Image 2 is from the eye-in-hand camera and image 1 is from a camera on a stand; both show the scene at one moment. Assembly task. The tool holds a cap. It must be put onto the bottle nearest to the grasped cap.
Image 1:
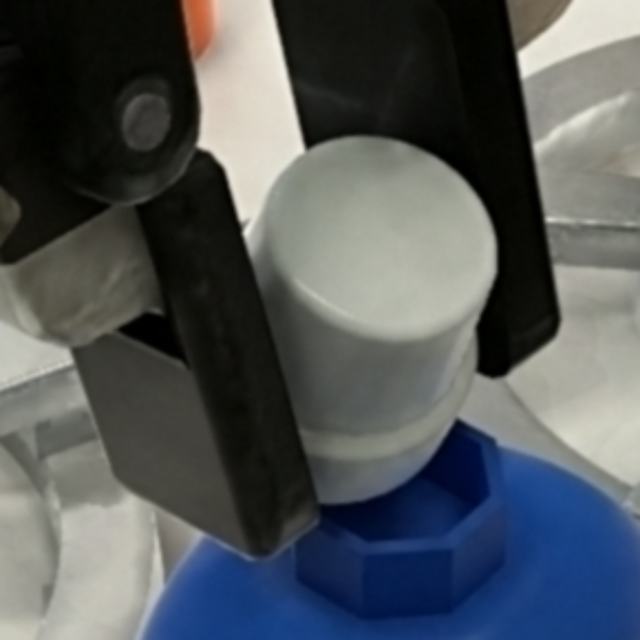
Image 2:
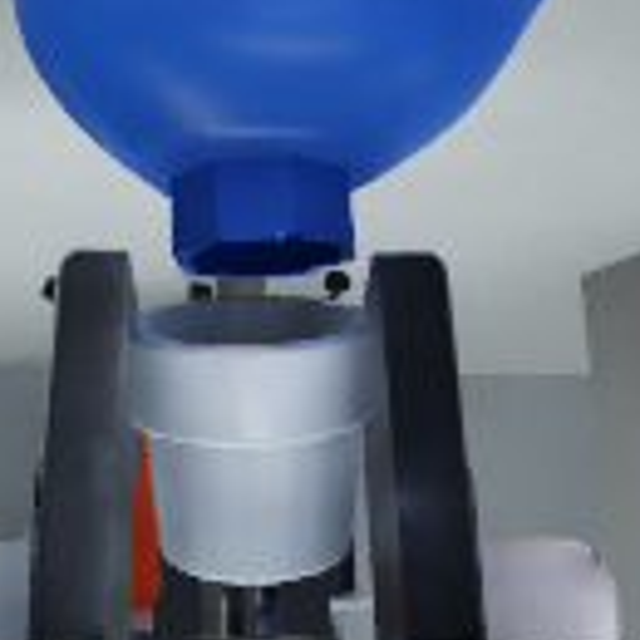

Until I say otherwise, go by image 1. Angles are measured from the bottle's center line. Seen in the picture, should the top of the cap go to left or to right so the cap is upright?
left
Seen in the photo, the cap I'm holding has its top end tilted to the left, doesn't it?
No
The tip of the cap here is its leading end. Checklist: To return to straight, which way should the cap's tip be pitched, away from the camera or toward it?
The tip should be pitched 17° toward the camera.
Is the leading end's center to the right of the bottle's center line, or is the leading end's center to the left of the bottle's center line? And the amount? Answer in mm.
7.3 mm left
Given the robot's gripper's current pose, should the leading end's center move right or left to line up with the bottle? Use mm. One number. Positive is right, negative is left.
+7.3
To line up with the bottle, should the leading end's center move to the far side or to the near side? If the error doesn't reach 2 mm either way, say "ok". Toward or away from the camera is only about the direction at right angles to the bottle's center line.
near side
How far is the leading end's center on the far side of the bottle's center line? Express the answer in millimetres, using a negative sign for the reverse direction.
+4.4
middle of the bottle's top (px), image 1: (395, 475)
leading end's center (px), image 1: (310, 377)
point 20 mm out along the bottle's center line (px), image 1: (396, 302)
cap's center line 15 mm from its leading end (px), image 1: (356, 287)
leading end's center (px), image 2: (249, 318)
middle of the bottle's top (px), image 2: (265, 259)
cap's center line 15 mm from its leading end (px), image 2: (254, 467)
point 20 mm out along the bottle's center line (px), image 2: (275, 452)
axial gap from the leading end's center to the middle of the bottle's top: 7.8 mm
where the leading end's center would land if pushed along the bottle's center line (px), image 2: (245, 240)
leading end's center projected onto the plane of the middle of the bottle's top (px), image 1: (312, 442)
